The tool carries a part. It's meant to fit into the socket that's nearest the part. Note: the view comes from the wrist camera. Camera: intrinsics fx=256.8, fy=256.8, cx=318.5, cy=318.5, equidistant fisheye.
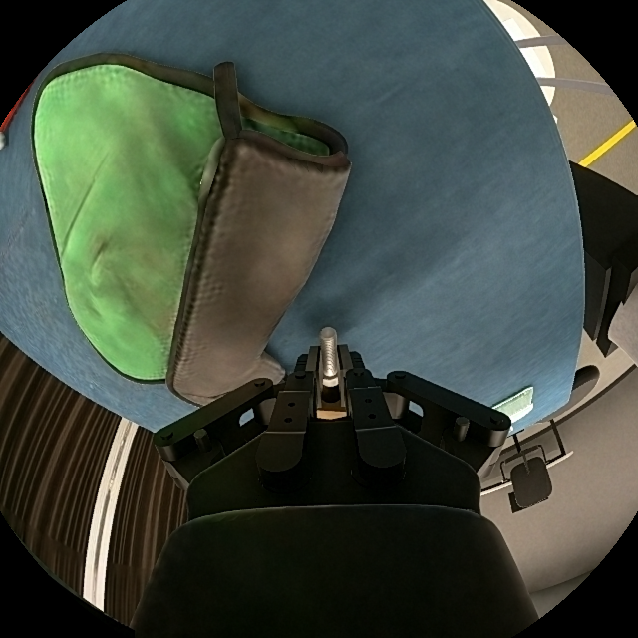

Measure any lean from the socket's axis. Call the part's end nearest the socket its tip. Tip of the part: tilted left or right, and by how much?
Left by 7°
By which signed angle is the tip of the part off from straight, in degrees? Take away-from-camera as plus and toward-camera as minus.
+6°
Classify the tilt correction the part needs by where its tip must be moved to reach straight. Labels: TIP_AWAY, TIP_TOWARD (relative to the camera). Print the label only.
TIP_TOWARD
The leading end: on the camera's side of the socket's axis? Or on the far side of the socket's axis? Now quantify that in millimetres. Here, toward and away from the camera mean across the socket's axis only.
Far side, 11 mm
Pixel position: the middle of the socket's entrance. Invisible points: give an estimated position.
(331, 392)
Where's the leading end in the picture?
(330, 377)
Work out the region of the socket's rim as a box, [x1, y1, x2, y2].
[319, 382, 343, 402]
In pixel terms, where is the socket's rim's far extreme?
(328, 382)
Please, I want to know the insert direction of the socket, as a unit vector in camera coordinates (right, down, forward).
[0.21, 0.71, 0.67]
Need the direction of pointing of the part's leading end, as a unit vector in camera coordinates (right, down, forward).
[0.06, 0.68, 0.73]
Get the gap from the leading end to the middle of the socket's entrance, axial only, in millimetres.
2 mm
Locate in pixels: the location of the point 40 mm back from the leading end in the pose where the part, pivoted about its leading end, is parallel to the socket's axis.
(318, 340)
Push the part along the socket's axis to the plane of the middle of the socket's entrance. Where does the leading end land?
(330, 379)
